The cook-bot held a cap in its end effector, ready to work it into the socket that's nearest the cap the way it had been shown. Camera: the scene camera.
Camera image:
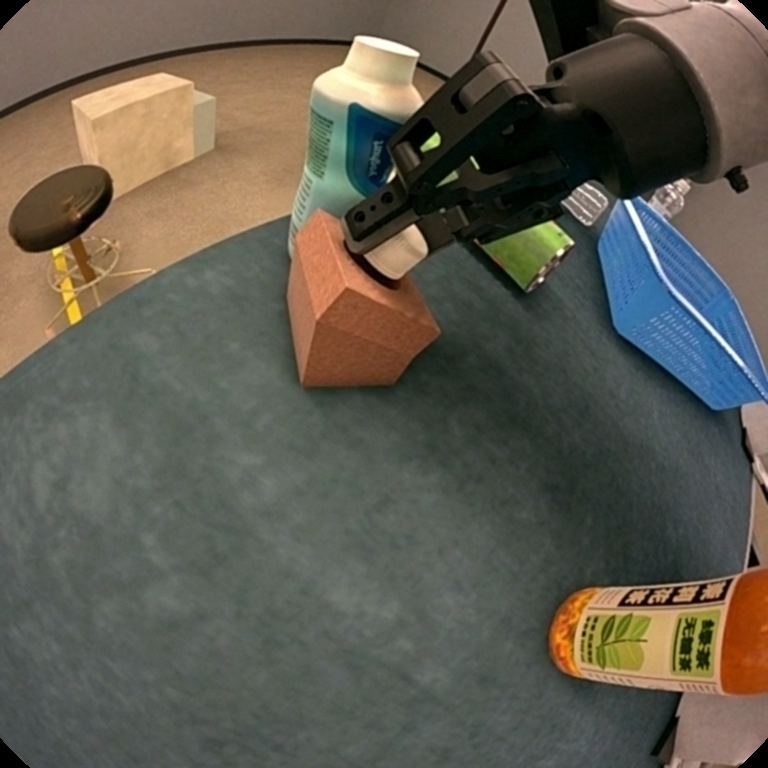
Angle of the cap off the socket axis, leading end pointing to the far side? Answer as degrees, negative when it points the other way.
4

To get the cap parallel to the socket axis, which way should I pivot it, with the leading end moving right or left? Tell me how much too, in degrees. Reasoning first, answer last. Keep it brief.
Leading end at (376, 249)
10 mm back along its center line: (389, 238)
If it were straight, that would be at (388, 236)
The difference has a component of 2.2 px right
At about 1.86 px/mm, that's 2.2 / 1.86 = 1.2 mm
Its rear end leans asin(1.2 / 10) = 7° that way, so its leading end points left
Answer: right, 7°

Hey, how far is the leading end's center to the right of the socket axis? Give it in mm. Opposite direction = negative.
-3.7

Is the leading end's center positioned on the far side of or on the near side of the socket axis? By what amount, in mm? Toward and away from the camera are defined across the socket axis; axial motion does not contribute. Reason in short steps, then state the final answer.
Leading end at (376, 249), socket at (372, 263)
Gap along the axis ≈ 6.1 mm
Pushed straight in, it lands at (368, 257)
Its miss has a component of 1.3 px to the far side
Scale that way ≈ 0.55 px/mm
Offset = 1.3 / 0.55 = 2.4 mm
Answer: far side, 2.4 mm

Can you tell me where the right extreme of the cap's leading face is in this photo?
(399, 277)

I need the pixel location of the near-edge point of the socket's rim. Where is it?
(364, 272)
